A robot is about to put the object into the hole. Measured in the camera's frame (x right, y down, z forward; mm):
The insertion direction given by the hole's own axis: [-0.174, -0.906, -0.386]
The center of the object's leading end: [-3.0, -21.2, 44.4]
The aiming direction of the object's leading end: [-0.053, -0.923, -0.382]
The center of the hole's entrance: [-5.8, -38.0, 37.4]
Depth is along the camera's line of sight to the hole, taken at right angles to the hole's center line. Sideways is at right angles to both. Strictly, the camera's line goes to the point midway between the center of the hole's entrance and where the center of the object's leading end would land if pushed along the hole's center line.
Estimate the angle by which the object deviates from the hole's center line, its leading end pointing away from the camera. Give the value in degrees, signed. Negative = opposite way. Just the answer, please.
0.3
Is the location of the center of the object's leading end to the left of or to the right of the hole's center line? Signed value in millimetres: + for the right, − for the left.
-0.5
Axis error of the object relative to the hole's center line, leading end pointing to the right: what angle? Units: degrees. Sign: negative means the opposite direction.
7.0
